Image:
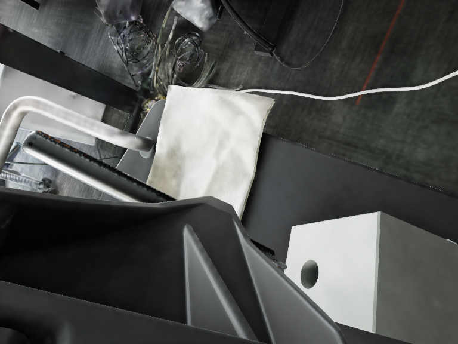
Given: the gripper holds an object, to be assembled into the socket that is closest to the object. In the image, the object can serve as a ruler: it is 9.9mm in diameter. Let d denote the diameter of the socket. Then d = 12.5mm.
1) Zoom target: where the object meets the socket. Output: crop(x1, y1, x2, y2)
crop(260, 240, 360, 340)
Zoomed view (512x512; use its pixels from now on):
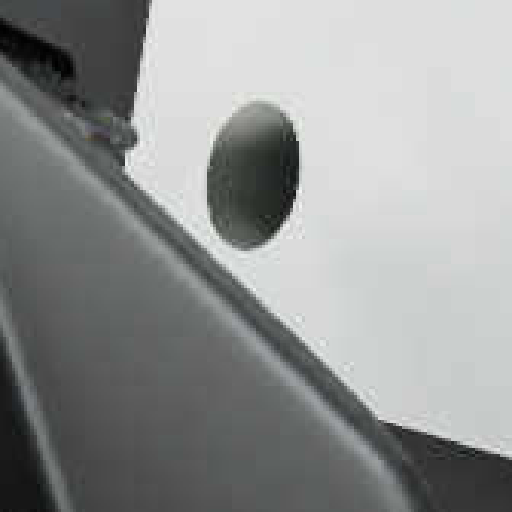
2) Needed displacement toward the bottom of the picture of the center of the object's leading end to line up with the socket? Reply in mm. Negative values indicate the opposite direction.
-0.4
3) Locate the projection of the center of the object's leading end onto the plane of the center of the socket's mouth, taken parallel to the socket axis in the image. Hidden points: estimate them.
(261, 182)
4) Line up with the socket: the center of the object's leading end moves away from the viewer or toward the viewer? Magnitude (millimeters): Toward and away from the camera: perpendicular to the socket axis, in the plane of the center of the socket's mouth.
away, 1.5 mm
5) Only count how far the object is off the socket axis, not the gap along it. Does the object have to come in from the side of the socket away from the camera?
No
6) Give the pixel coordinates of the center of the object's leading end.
(135, 142)
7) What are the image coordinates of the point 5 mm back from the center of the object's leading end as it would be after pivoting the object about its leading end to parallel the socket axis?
(84, 126)
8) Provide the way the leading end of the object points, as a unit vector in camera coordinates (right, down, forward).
[0.85, 0.48, 0.24]
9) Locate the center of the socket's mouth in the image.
(251, 174)
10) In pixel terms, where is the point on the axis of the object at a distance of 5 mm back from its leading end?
(87, 118)
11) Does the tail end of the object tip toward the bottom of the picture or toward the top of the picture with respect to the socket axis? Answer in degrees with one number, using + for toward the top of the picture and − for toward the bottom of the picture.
8
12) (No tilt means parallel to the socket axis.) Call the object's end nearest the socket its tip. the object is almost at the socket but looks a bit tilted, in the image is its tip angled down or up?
its tip is angled down.
